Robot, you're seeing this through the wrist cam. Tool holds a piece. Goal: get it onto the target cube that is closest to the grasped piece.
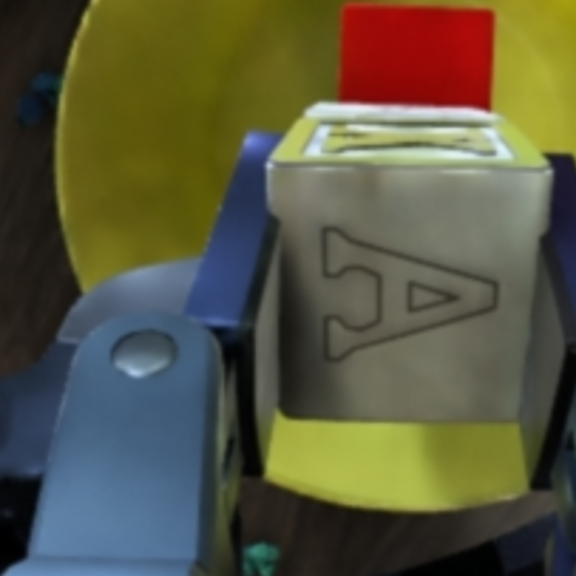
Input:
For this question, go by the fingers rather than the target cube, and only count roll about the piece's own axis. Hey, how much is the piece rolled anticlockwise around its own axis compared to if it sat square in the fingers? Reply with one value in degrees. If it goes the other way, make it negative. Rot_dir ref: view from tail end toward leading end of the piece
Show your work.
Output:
Across its leading end, its midline runs from [301, 221] to [506, 223]
Square in the fingers, that would run from [301, 215] to [506, 228]
So it's rolled about 3° anticlockwise
Final answer: 3
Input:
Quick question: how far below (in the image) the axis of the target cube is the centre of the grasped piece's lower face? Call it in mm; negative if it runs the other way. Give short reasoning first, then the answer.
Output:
Leading end at [404, 222], target cube at [402, 212]
Gap along the axis ≈ 6.2 mm
Pushed straight on, it lands at [401, 214]
Its miss has a component of 2.5 px toward the bottom of the picture
Scale that way ≈ 6.57 px/mm
Offset = 2.5 / 6.57 = 0.4 mm
Final answer: 0.4
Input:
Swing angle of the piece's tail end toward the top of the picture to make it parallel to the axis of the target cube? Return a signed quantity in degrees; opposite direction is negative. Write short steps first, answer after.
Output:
Leading end at [404, 222]
30 mm back along its center line: [407, 308]
If it were straight, that would be at [420, 277]
The difference has a component of 31.2 px toward the bottom of the picture
At about 9.15 px/mm, that's 31.2 / 9.15 = 3.4 mm
Its tail end leans asin(3.4 / 30) = 7° that way, so its leading end points toward the top of the picture
Final answer: 7
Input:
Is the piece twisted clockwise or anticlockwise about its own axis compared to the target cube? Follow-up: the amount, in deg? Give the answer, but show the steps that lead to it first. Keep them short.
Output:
Across its leading end, its midline runs from [301, 221] to [506, 223]
Matched to the target cube, that would run from [301, 218] to [506, 226]
So it's rolled about 2° anticlockwise
Final answer: Anticlockwise, 2 degrees
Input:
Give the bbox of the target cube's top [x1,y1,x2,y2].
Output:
[298, 109, 508, 308]
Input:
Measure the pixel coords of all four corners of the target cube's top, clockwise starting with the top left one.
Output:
[302, 109], [508, 117], [496, 308], [298, 303]
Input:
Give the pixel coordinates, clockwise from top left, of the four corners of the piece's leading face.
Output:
[299, 116], [511, 118], [500, 320], [304, 318]
